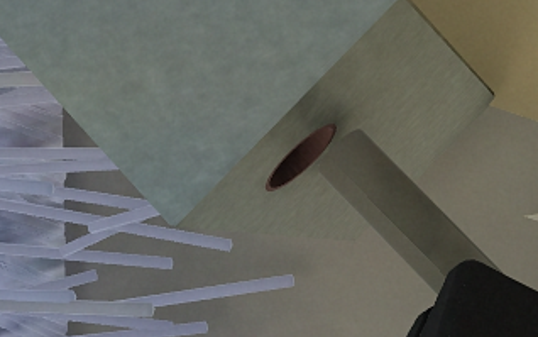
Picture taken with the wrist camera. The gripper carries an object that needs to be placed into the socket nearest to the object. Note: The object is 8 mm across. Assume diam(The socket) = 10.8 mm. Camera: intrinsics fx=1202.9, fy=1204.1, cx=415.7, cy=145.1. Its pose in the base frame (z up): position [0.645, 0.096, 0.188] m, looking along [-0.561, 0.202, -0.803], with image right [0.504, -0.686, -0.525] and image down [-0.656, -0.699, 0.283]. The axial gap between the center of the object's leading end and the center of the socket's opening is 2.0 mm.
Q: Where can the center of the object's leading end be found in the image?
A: (338, 149)

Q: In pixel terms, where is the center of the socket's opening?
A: (301, 157)

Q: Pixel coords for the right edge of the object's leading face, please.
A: (360, 128)

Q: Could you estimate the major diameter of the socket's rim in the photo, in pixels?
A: 84

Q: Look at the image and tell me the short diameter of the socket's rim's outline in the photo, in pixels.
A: 22

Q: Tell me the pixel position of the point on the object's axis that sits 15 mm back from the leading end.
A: (418, 230)

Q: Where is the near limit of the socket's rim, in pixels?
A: (293, 150)

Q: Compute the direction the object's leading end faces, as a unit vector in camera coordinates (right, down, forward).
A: [-0.70, -0.70, 0.18]

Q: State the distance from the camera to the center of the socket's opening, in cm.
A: 15.6 cm

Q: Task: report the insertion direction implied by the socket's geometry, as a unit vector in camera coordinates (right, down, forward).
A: [-0.69, -0.70, 0.20]

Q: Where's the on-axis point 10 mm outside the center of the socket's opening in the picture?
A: (353, 212)

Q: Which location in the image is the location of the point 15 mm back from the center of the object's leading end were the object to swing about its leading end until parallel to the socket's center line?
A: (417, 231)

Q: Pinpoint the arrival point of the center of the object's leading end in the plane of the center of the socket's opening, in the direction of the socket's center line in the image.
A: (328, 138)

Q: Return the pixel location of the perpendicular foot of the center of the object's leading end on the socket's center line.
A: (311, 168)

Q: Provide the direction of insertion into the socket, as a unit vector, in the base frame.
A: [0.00, 1.00, 0.00]

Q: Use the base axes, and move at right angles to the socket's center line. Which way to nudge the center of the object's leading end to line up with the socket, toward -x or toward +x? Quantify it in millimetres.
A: 2 mm -x

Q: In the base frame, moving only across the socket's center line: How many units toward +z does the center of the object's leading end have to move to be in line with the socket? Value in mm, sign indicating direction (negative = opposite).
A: 5

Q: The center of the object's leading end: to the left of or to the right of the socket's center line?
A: right

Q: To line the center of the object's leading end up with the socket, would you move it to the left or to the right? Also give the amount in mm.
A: 4 mm left

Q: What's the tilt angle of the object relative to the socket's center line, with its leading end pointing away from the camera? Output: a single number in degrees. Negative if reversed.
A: -1.5

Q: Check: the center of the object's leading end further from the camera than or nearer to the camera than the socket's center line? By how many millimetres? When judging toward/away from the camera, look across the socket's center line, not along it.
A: 3 mm further

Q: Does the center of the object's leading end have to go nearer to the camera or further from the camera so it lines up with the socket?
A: nearer
